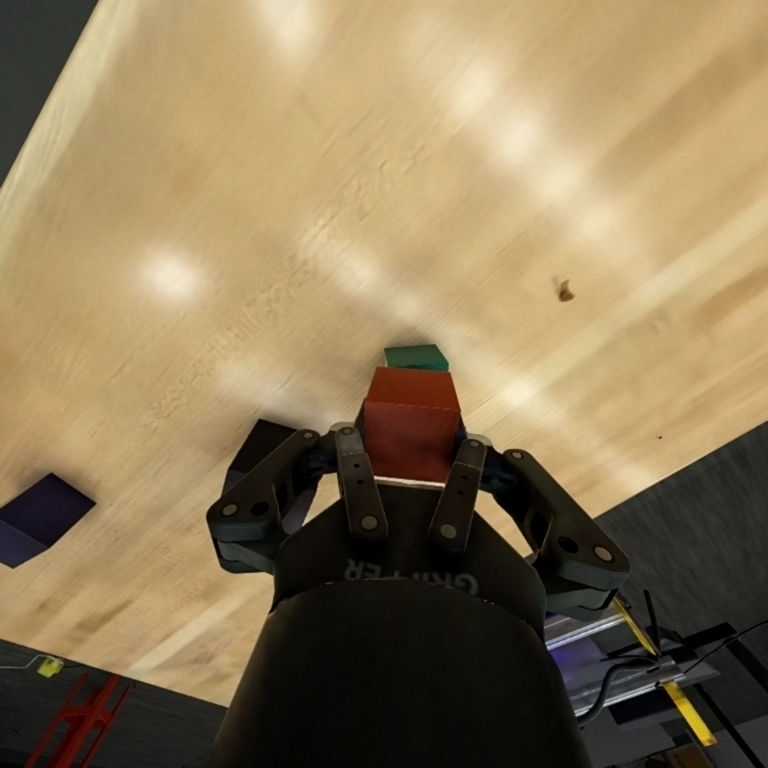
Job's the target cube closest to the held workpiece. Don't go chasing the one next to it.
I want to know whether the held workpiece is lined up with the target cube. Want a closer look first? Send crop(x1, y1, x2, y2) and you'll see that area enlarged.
crop(330, 330, 480, 480)
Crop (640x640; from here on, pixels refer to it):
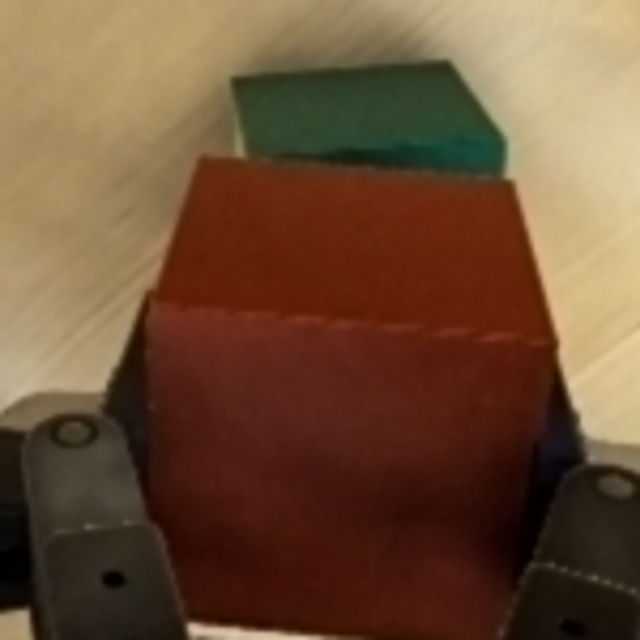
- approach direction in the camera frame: [-0.06, -0.42, 0.90]
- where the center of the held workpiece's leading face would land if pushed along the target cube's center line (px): (331, 269)
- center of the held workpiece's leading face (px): (342, 305)
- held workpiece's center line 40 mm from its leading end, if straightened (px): (384, 446)

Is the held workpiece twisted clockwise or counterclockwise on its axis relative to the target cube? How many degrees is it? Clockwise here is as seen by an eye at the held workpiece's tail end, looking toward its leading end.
clockwise, 5.6°

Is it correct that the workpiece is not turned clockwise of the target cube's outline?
No
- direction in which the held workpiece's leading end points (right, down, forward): [0.10, -0.42, 0.90]

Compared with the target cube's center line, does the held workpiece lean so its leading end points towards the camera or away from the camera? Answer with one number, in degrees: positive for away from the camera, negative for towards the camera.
+3.0

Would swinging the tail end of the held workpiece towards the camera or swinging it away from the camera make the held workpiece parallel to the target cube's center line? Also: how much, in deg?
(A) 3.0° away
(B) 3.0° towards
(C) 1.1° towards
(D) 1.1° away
A
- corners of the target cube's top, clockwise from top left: (244, 157), (509, 137), (499, 365), (256, 385)
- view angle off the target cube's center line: 28.6°
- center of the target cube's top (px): (377, 266)

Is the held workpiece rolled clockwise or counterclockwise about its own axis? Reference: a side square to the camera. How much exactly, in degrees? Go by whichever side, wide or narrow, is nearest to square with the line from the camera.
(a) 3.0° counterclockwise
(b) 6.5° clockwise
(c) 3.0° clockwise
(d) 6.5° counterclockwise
c

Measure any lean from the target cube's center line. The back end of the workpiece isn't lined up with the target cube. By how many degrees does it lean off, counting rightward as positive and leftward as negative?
-8.6°
